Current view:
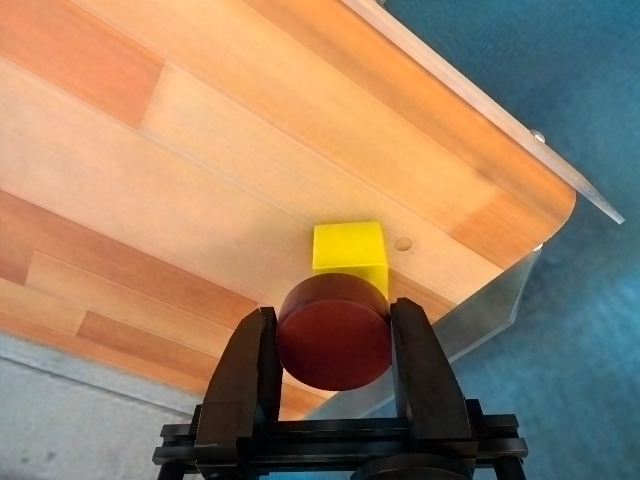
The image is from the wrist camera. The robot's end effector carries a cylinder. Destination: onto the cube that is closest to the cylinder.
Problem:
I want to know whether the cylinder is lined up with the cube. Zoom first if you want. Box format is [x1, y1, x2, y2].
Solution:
[230, 180, 440, 390]
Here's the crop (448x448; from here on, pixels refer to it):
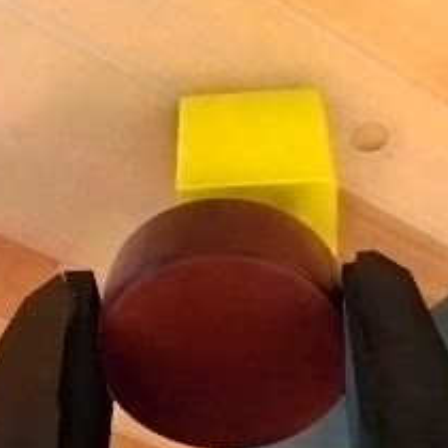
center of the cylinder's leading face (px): (225, 295)
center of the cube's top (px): (260, 240)
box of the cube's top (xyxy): [176, 181, 338, 292]
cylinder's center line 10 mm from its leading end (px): (224, 333)
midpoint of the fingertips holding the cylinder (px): (223, 305)
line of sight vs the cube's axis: 47.0 degrees
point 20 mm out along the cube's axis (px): (265, 325)
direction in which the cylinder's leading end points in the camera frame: [0.05, -0.44, 0.90]
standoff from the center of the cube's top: 15 mm
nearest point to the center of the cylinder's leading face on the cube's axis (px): (263, 302)
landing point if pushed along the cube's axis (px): (224, 234)

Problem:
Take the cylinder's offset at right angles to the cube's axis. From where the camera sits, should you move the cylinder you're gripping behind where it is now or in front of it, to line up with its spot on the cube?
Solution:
Behind

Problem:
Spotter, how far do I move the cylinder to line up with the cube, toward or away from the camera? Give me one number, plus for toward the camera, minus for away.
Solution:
-2 mm

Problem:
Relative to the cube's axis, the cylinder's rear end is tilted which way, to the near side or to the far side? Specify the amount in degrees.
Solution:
13.4 degrees to the near side

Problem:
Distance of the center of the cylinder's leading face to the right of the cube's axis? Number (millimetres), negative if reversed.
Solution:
-7

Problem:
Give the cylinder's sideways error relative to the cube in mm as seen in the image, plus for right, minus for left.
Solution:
-7 mm
